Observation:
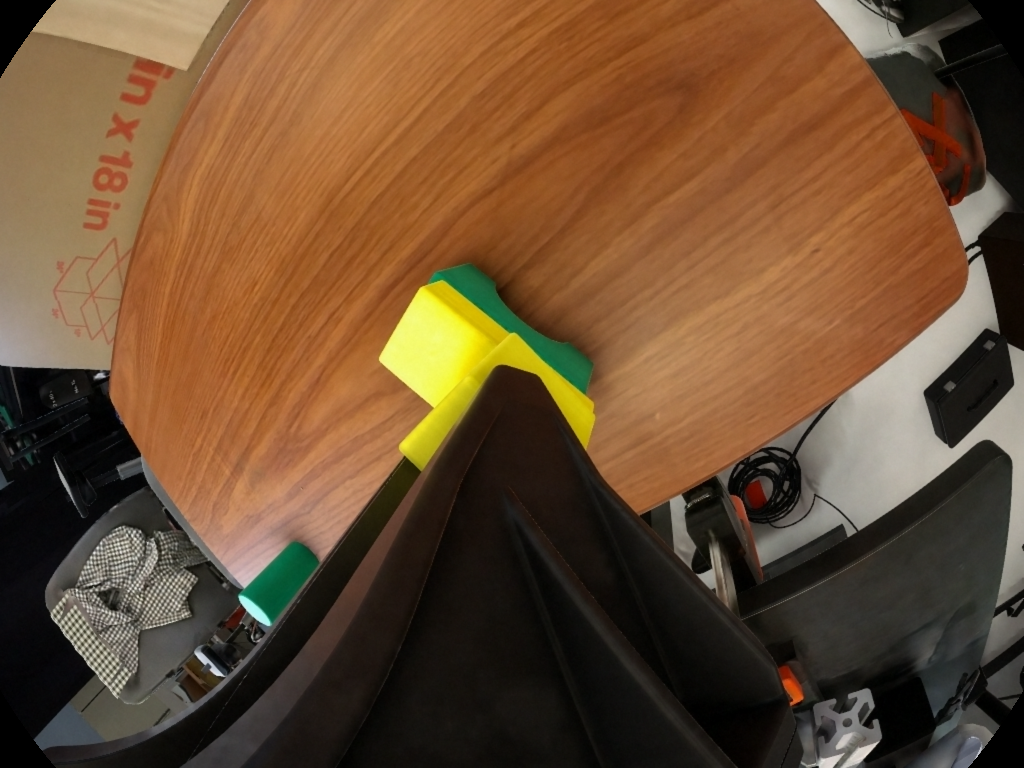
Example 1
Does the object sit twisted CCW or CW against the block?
It sits twisted 7° CW.
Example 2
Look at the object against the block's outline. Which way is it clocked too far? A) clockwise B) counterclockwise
A
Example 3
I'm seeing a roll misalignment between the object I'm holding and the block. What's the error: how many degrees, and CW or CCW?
7° CW
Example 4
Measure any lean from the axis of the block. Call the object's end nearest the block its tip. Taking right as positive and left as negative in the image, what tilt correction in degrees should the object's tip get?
-3°
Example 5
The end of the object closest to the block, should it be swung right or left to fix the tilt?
It should be swung left.
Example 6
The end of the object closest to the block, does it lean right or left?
It leans right.
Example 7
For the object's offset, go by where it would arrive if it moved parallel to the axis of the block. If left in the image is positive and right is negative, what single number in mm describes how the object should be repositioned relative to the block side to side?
+14 mm
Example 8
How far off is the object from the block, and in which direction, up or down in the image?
1 mm down
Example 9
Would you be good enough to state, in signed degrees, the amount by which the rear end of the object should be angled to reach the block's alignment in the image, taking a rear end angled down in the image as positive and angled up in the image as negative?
-4°
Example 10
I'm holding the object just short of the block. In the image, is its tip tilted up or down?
Up
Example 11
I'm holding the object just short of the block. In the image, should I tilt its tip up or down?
Down
